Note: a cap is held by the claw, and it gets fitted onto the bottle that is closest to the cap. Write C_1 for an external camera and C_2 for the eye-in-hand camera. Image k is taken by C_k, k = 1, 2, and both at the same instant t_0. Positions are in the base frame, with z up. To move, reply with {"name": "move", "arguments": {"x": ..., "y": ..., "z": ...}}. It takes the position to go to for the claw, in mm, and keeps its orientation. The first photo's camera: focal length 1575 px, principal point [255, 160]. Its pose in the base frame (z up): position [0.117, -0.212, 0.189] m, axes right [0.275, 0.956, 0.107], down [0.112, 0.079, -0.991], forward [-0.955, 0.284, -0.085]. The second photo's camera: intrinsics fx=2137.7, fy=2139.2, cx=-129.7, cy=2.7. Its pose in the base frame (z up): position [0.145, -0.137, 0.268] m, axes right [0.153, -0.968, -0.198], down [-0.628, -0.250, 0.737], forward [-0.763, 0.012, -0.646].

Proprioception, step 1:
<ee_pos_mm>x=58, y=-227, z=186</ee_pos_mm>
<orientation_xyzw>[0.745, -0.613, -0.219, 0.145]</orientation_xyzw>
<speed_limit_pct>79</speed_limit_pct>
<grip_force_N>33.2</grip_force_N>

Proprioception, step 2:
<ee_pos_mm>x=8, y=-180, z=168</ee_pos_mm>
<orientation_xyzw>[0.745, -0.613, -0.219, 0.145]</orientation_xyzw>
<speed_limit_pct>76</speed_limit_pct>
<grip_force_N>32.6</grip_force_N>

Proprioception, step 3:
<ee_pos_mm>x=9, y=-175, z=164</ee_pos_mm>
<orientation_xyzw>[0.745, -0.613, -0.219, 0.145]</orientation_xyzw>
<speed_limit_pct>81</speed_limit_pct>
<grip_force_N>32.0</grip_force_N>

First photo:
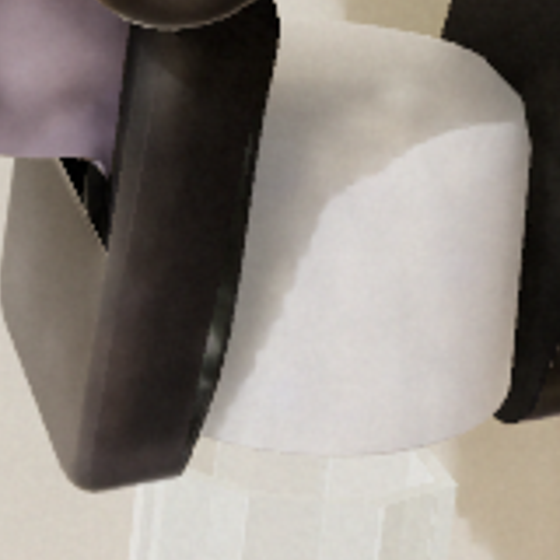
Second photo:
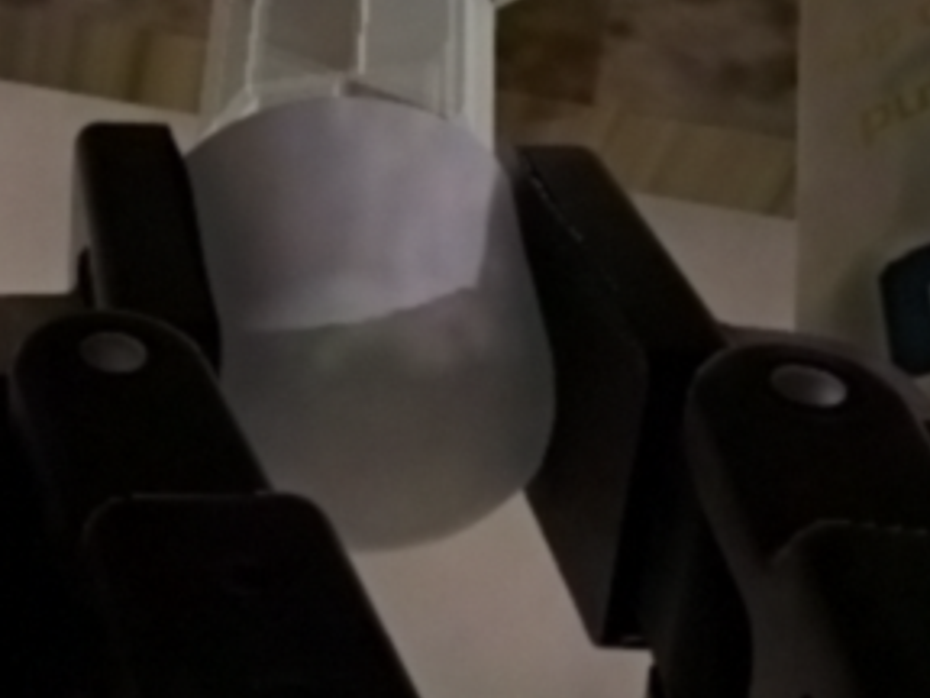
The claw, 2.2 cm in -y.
{"name": "move", "arguments": {"x": 9, "y": -197, "z": 164}}

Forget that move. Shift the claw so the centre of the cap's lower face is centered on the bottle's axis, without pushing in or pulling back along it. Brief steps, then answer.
Now at x=9, y=-175, z=164
Move by x=1, y=0, z=0
x: 9 + 1 = 10
y: -175 + 0 = -175
z: 164 + 0 = 164
Answer: {"name": "move", "arguments": {"x": 10, "y": -175, "z": 164}}

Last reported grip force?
32.0 N
